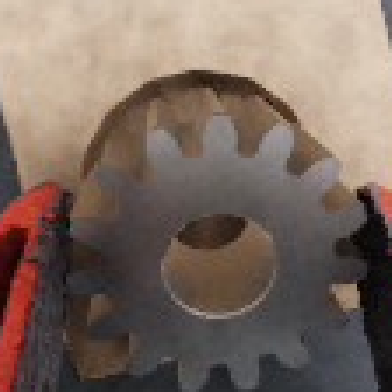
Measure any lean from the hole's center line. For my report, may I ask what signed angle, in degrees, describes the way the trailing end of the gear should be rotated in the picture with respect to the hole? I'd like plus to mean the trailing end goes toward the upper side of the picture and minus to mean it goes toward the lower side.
+6°
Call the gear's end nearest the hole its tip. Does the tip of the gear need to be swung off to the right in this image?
No.
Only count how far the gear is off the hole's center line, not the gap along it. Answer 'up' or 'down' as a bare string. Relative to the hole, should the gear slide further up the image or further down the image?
up
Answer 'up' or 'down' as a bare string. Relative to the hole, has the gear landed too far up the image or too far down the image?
down
